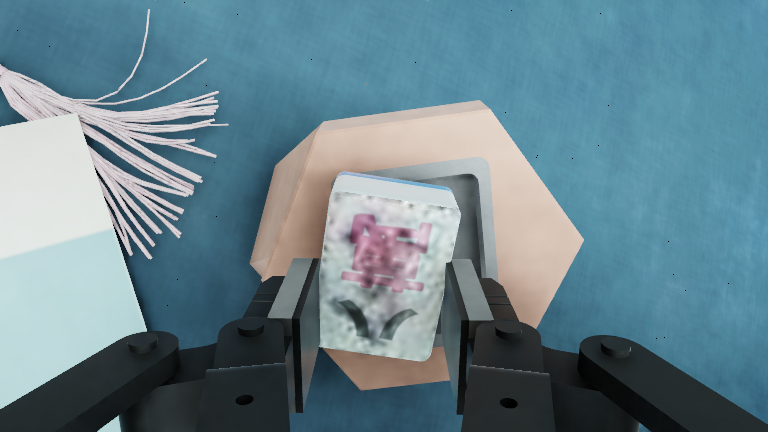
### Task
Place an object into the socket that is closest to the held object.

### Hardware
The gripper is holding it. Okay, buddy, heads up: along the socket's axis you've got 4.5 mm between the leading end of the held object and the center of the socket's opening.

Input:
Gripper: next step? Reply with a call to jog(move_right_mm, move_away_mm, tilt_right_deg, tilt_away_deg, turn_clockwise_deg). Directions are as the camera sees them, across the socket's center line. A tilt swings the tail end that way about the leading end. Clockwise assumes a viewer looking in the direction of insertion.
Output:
jog(10.5, 5.5, 0, 1, -17)
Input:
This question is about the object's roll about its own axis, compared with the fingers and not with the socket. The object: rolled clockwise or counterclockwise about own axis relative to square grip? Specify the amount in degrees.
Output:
9° clockwise
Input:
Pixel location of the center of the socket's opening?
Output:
(420,261)
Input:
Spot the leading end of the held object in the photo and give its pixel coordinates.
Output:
(383,251)
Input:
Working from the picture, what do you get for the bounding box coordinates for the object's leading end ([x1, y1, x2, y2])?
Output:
[317, 168, 454, 327]
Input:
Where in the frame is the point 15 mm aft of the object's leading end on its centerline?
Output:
(383,271)
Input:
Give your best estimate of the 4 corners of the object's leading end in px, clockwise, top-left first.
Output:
(337,168), (454,187), (426,327), (317,311)
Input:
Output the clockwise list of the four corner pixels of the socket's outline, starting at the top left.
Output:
(343,189), (477,172), (492,327), (368,342)
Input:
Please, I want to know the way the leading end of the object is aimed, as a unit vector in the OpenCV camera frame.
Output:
[0.01, -0.29, 0.96]
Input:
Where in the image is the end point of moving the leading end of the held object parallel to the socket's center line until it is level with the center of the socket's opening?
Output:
(383,245)
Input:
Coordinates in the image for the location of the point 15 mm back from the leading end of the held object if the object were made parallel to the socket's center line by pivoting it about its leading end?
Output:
(383,271)
